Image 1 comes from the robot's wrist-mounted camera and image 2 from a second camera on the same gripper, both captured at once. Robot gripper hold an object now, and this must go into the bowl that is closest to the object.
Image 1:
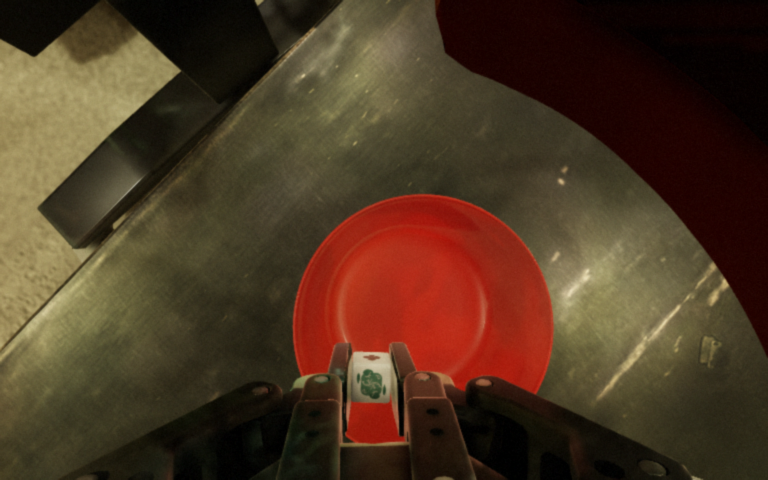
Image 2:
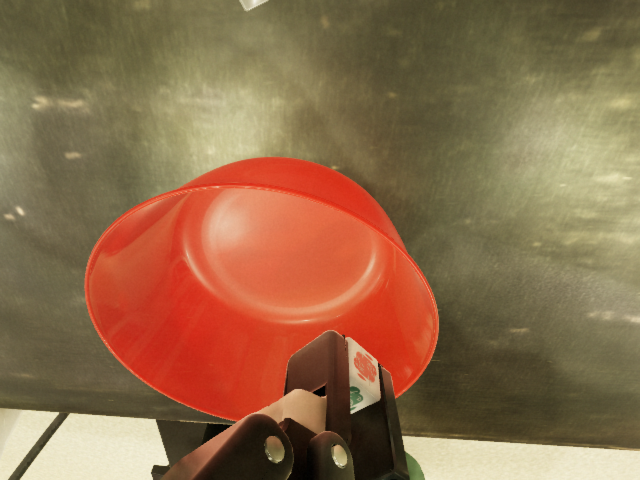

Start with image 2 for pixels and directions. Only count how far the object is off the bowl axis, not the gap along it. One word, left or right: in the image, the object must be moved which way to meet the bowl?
left
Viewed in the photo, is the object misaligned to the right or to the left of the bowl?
Right
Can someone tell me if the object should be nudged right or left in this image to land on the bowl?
It should be nudged left.
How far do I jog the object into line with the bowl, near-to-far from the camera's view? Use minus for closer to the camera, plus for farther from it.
-1.3 mm
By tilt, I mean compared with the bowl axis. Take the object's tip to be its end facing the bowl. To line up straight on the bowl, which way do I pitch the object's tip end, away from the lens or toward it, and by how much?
Toward the lens, 3°
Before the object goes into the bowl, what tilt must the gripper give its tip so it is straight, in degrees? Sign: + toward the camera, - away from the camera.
+3°
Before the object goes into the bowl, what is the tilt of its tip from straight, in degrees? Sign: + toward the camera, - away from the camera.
-3°
